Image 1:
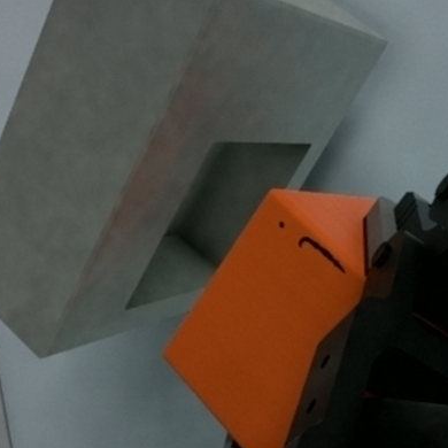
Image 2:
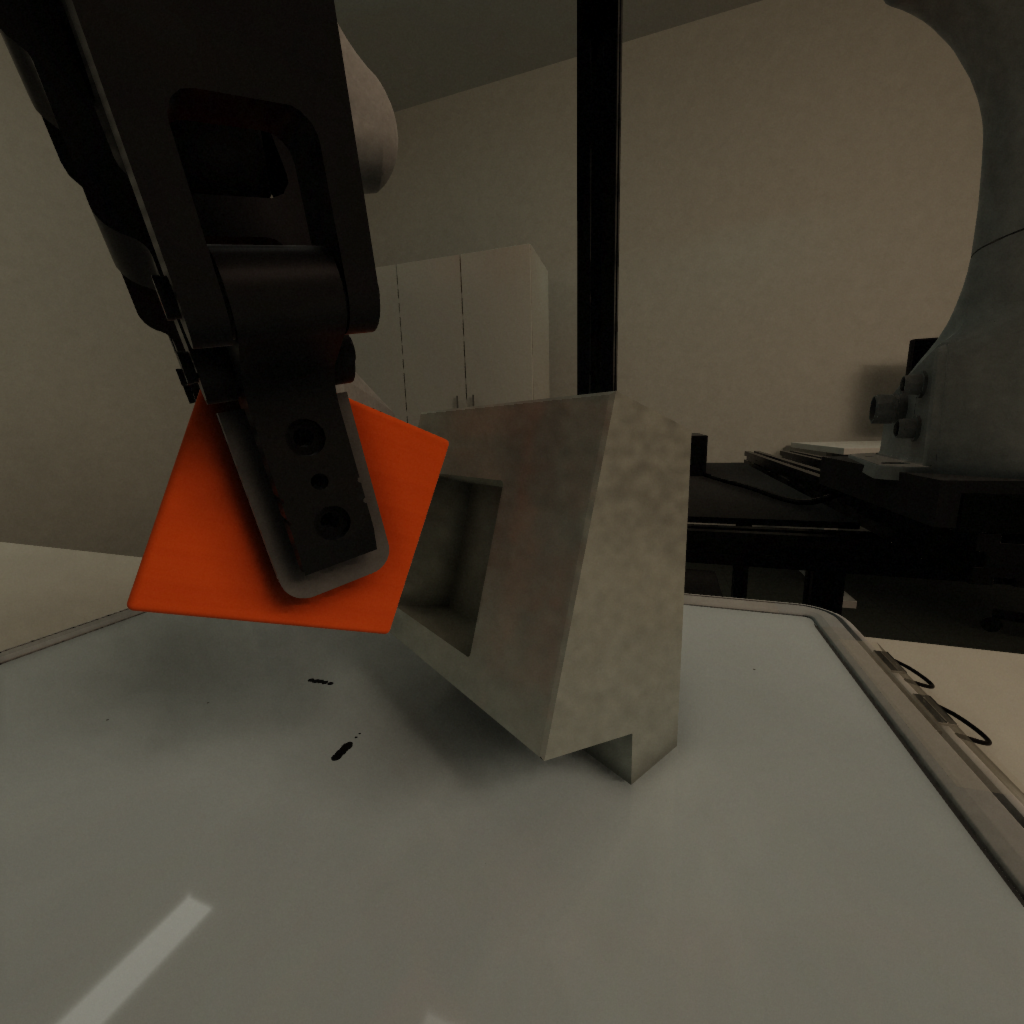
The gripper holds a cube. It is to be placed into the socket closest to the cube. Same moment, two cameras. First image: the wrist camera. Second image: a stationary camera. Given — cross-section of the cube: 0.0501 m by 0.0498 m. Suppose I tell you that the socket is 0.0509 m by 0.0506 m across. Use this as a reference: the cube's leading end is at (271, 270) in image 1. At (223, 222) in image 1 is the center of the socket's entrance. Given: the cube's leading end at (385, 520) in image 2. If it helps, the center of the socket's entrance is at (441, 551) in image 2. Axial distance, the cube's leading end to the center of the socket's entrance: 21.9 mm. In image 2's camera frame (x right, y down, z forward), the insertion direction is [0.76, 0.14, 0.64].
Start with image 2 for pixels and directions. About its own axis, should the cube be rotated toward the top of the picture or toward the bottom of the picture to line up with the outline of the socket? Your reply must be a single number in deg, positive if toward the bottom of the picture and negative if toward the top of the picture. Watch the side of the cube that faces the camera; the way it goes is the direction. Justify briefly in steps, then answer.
Across its leading end, its midline runs from (358, 603) to (411, 439)
Matched to the socket, that would run from (359, 604) to (410, 439)
So it's rolled about 2° toward the bottom of the picture
Final answer: -2

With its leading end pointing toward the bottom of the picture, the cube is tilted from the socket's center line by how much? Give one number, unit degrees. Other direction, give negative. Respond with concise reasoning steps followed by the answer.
Leading end at (385, 520)
50 mm back along its center line: (175, 465)
If it were straight, that would be at (168, 491)
The difference has a component of 26.6 px toward the top of the picture
At about 4.56 px/mm, that's 26.6 / 4.56 = 5.8 mm
Its back end leans asin(5.8 / 50) = 7° that way, so its leading end points toward the bottom of the picture
Final answer: +7

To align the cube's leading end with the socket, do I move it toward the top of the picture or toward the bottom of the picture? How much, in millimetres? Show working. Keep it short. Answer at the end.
Leading end at (385, 520), socket at (441, 551)
Gap along the axis ≈ 21.9 mm
Pushed straight in, it lands at (449, 529)
Its miss has a component of 23.2 px toward the top of the picture
Scale that way ≈ 3.09 px/mm
Offset = 23.2 / 3.09 = 7.5 mm
Final answer: down, 7.5 mm

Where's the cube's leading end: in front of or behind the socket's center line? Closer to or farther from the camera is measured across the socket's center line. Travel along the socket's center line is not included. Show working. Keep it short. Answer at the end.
Image 2: leading end at (385, 520), socket at (441, 551)
Image 1: leading end at (271, 270), socket at (223, 222)
Let g be the gap along the axis, d the offset away from image 2's camera, and s the offset downward in image 2
s ≈ -7.5 mm
In image 2 it looks 17.1 mm out along the axis: 0.86 g + 0.52 d + 0.02 s = 17.1
In image 1 it looks 1.4 mm across the axis (down is positive): 0.85 d - 0.52 s = 1.4
Solving: g = 21.8 mm, d = -2.9 mm
Final answer: in front

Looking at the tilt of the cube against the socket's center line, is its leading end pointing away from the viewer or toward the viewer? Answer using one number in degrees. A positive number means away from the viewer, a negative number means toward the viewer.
-1

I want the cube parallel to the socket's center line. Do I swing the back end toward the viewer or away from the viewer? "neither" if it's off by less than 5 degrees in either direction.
neither
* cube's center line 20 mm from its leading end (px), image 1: (325, 325)
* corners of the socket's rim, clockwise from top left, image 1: (213, 141), (312, 143), (230, 280), (123, 311)
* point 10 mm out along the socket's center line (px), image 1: (249, 245)
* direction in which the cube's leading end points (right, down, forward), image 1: [-0.66, -0.67, 0.33]
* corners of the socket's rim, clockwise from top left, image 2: (420, 471), (503, 480), (469, 658), (394, 605)
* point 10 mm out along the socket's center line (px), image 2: (414, 549)
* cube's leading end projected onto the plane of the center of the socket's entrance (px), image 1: (210, 218)
